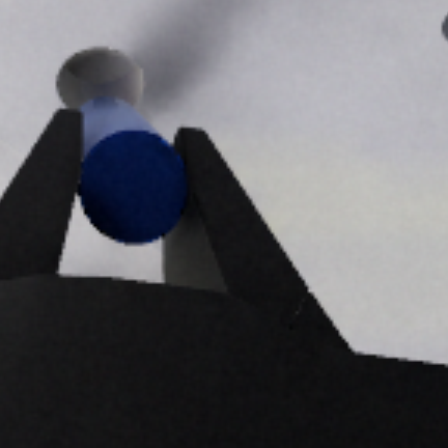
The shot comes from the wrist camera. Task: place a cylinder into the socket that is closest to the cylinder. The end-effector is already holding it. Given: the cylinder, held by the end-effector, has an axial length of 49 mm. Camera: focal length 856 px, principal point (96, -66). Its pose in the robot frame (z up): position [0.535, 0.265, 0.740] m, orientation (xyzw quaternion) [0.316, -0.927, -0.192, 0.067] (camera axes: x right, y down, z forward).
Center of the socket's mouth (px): (99, 84)
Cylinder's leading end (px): (106, 137)
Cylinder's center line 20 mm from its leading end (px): (116, 154)
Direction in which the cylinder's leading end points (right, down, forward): [-0.07, 0.09, 0.99]
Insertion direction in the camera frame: [0.00, -0.40, 0.92]
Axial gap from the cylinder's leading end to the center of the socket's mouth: 8.9 mm
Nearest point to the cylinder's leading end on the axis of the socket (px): (100, 110)
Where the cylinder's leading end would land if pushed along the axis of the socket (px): (106, 111)

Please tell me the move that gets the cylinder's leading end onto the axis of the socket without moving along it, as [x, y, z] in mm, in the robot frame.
[5.0, -4.3, 0.0]

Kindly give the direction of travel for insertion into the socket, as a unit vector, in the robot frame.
[0.00, 0.00, -1.00]

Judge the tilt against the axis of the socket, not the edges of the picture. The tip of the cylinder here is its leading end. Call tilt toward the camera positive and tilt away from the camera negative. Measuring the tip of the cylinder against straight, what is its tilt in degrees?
-28.8°

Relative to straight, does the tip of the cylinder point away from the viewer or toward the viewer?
away

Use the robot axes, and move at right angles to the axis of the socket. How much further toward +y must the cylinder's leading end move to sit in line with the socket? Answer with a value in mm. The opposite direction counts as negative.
-4.3

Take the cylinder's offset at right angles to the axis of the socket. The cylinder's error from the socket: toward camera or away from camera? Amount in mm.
Away from camera, 6.4 mm.

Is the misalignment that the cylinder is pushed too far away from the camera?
Yes

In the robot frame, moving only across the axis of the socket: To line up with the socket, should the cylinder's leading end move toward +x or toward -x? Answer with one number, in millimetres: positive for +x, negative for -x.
5.0

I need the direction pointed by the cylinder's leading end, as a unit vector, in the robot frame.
[-0.24, 0.42, -0.87]
